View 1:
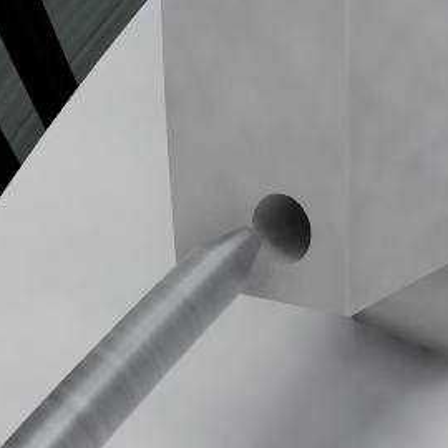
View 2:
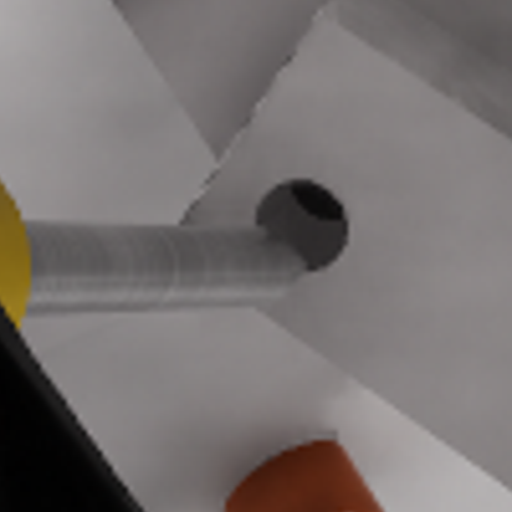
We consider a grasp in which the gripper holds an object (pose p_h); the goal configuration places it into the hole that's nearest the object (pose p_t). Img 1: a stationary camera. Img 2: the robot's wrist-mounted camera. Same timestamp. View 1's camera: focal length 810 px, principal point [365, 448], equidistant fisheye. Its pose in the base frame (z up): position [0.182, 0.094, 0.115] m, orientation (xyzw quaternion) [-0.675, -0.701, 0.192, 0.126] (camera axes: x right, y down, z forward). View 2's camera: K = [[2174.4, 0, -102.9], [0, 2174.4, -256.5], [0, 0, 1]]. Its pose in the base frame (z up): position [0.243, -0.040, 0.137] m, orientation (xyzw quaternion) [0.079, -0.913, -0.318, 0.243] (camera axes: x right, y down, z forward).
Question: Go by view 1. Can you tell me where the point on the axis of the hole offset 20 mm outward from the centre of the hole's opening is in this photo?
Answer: [138, 282]
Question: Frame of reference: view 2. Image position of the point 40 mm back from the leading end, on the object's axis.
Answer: [23, 267]
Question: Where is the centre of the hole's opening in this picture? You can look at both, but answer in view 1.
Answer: [281, 229]
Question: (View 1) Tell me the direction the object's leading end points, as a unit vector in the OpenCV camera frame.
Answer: [0.47, -0.71, 0.53]
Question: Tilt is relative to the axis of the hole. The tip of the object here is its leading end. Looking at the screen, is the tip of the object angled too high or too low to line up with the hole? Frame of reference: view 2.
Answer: Too low
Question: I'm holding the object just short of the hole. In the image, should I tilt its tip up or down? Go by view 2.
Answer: Up
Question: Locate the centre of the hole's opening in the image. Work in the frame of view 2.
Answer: [301, 226]
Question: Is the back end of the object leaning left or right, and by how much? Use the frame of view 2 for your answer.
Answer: Left, 18°
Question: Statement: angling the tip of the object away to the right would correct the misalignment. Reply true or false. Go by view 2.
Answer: false
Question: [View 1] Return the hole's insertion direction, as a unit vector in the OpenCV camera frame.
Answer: [0.52, -0.42, 0.74]
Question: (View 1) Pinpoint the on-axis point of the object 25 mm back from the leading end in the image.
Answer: [78, 418]
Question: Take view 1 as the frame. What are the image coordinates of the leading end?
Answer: [251, 236]
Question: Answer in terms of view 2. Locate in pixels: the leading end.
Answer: [290, 266]
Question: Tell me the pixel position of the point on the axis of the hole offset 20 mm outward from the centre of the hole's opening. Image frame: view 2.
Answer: [267, 279]
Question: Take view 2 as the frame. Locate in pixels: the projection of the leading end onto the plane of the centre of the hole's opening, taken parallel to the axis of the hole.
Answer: [300, 249]
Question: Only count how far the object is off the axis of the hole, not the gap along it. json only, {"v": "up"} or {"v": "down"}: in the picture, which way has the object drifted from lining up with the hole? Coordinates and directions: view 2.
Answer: {"v": "down"}
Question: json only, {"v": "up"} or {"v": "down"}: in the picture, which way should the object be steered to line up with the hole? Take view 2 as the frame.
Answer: {"v": "up"}
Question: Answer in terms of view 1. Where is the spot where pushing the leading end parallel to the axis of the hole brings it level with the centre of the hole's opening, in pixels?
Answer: [293, 221]
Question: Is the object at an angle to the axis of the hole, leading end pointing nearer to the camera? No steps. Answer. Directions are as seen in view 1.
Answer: yes
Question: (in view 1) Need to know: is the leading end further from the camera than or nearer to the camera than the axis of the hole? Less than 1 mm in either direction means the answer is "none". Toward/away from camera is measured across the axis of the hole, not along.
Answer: nearer
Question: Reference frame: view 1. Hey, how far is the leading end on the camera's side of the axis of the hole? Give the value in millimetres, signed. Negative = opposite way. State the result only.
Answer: 1.8
